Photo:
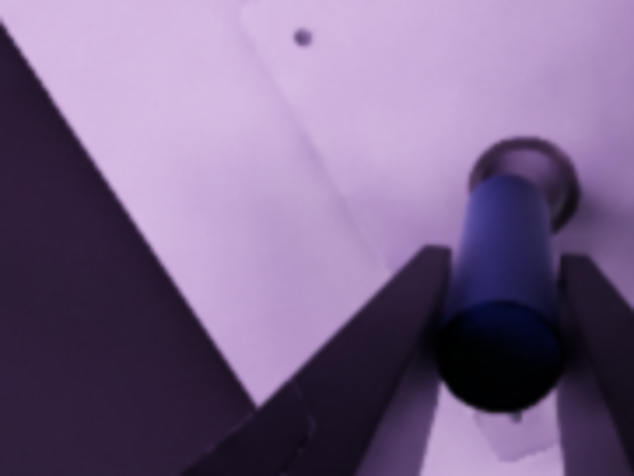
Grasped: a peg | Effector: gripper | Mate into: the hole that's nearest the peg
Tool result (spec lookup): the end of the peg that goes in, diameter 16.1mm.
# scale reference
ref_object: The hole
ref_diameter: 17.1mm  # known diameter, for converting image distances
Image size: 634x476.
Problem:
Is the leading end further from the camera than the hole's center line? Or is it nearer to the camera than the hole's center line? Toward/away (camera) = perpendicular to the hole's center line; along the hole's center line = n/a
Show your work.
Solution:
Leading end at (507, 212), hole at (523, 191)
Gap along the axis ≈ 2.4 mm
Pushed straight in, it lands at (507, 207)
Its miss has a component of 17.3 px further from the camera
Scale that way ≈ 4.79 px/mm
Offset = 17.3 / 4.79 = 3.6 mm
Answer: Further
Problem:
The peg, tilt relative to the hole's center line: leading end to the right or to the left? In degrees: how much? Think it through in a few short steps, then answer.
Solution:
Leading end at (507, 212)
30 mm back along its center line: (504, 286)
If it were straight, that would be at (499, 285)
The difference has a component of 4.7 px to the right
At about 6.63 px/mm, that's 4.7 / 6.63 = 0.7 mm
Its rear end leans asin(0.7 / 30) = 1° that way, so its leading end points to the left
Answer: 1° left
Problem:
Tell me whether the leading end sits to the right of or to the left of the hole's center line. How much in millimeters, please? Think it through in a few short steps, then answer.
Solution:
Leading end at (507, 212), hole at (523, 191)
Gap along the axis ≈ 2.4 mm
Pushed straight in, it lands at (507, 207)
Its miss has a component of 14.6 px to the left
Scale that way ≈ 5.1 px/mm
Offset = 14.6 / 5.1 = 2.9 mm
Answer: 2.9 mm left
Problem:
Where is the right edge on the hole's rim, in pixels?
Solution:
(567, 194)
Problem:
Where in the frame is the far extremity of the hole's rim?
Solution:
(520, 232)
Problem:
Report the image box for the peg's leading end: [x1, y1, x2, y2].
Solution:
[465, 172, 548, 250]
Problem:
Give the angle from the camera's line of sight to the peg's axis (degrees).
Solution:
22
